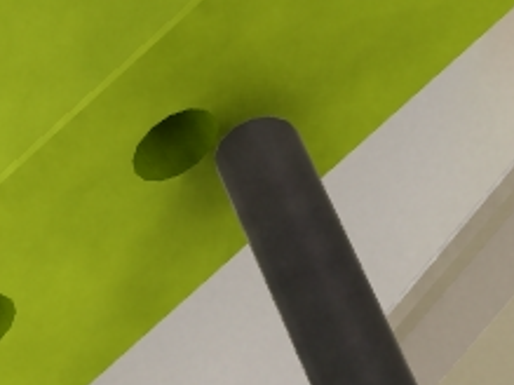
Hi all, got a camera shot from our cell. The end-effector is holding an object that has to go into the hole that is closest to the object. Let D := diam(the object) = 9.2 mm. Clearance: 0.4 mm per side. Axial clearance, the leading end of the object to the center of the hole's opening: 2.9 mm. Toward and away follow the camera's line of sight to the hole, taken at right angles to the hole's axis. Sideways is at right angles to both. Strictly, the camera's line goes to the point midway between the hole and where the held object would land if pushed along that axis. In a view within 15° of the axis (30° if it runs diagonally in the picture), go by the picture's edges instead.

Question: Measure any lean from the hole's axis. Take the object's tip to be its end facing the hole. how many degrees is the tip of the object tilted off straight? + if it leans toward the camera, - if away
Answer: -6.2°
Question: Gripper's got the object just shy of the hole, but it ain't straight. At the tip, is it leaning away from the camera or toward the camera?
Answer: Away
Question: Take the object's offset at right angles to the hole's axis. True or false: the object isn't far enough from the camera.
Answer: False
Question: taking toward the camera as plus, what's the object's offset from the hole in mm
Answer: -4.1 mm
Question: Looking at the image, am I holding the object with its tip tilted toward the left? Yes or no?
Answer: No
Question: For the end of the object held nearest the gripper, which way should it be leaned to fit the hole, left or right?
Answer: right
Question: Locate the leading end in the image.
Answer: [254, 144]
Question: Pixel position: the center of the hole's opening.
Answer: [175, 145]
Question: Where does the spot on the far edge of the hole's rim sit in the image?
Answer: [192, 167]
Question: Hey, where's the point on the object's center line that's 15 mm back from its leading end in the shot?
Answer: [303, 252]
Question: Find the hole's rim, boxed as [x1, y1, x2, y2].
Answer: [133, 108, 217, 181]
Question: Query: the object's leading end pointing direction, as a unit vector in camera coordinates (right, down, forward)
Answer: [-0.32, -0.69, 0.65]
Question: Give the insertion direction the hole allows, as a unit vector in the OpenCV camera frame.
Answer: [-0.50, -0.66, 0.57]
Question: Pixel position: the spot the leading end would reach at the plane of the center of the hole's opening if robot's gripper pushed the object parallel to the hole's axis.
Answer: [240, 125]
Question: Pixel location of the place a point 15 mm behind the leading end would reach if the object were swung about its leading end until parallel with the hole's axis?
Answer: [330, 245]
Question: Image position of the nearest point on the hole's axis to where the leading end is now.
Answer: [189, 164]
